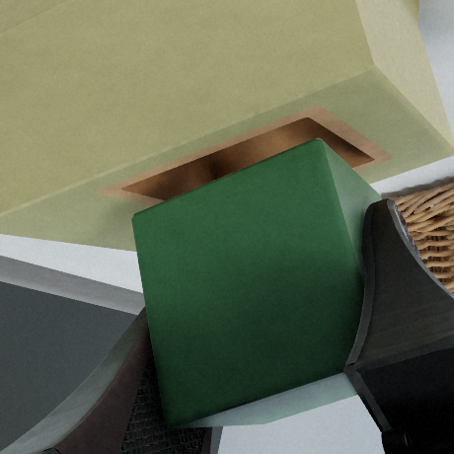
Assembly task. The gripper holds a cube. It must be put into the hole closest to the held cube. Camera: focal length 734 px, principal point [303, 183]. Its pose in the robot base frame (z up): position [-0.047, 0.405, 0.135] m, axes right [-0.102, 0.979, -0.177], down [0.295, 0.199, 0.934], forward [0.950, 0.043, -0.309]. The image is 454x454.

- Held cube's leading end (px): [265, 202]
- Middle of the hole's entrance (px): [257, 173]
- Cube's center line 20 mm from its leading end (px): [284, 276]
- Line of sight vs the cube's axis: 68.5°
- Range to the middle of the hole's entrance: 19.3 cm
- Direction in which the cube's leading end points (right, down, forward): [-0.26, -0.89, 0.38]
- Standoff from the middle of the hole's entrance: 8.8 mm
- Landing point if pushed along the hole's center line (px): [257, 170]

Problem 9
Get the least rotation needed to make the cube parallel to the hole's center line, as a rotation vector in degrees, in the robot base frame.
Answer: [0, 6, -3]

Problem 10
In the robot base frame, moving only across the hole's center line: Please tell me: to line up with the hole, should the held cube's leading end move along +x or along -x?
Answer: +x

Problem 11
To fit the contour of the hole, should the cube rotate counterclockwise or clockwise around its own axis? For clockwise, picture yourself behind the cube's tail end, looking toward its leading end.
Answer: Counterclockwise

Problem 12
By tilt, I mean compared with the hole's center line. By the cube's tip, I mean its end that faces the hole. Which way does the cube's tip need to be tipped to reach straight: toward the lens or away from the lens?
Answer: Toward the lens, by 6.9°.

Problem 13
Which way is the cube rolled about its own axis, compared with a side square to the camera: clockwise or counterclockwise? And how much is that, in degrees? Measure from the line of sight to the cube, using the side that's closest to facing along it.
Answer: 19.3° counterclockwise

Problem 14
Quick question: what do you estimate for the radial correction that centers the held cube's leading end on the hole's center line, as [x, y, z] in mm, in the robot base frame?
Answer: [2.3, 0.0, 0.0]

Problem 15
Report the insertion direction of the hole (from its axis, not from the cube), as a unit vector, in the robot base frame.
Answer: [0.00, -0.41, -0.91]
